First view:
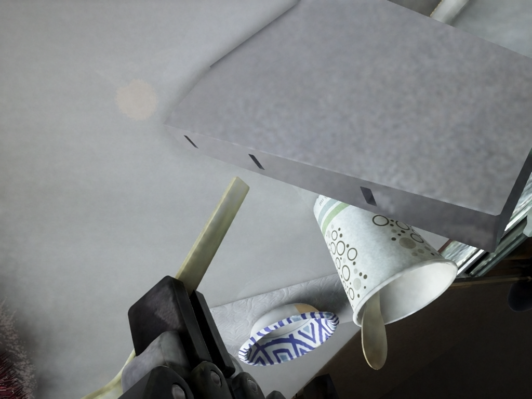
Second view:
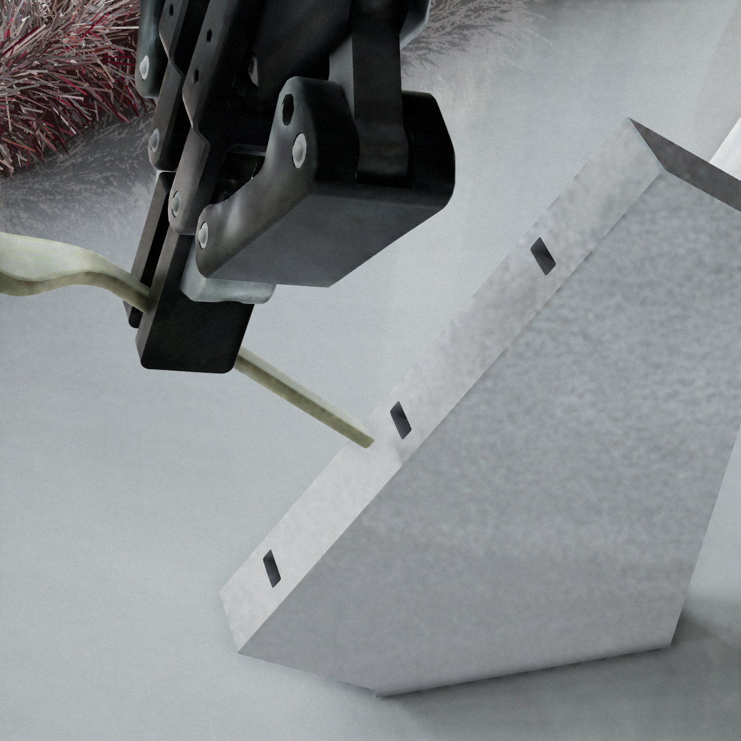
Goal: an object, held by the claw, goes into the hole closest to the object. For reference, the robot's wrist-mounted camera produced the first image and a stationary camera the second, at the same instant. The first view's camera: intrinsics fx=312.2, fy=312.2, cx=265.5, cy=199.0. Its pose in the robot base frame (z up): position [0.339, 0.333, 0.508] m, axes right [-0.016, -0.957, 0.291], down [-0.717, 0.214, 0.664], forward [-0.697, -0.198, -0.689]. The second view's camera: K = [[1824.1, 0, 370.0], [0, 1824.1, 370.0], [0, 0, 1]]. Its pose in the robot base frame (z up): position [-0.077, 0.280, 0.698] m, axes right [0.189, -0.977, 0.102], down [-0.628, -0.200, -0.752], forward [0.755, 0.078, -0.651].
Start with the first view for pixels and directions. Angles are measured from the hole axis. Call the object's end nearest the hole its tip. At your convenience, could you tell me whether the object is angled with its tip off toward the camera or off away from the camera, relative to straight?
Away
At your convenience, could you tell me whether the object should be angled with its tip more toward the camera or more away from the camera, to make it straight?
Toward
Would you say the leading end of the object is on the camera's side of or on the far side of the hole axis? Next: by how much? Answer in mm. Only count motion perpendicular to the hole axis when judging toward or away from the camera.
6.7 mm to the far side
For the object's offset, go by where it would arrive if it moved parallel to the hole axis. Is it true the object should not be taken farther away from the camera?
Yes
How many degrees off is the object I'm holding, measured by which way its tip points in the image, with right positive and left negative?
-7°
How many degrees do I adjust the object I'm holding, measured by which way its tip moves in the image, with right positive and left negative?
7°
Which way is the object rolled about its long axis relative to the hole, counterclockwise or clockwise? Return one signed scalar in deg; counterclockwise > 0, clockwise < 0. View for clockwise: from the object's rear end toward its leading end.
11
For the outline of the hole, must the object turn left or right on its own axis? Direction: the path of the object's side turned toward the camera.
right
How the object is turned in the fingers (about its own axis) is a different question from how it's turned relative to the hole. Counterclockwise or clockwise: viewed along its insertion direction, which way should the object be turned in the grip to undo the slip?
It should be turned clockwise in the grip.
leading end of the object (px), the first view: [242, 181]
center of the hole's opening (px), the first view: [256, 162]
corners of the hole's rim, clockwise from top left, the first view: [247, 153], [253, 155], [265, 170], [259, 168]
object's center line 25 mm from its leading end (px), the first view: [215, 228]
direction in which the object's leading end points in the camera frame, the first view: [0.43, -0.83, 0.36]
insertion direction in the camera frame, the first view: [0.56, -0.79, 0.24]
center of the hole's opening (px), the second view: [400, 420]
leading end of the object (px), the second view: [363, 435]
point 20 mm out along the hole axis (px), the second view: [337, 396]
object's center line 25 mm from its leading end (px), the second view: [294, 392]
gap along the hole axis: 9.8 mm
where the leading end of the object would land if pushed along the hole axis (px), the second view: [393, 446]
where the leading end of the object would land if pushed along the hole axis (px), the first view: [254, 165]
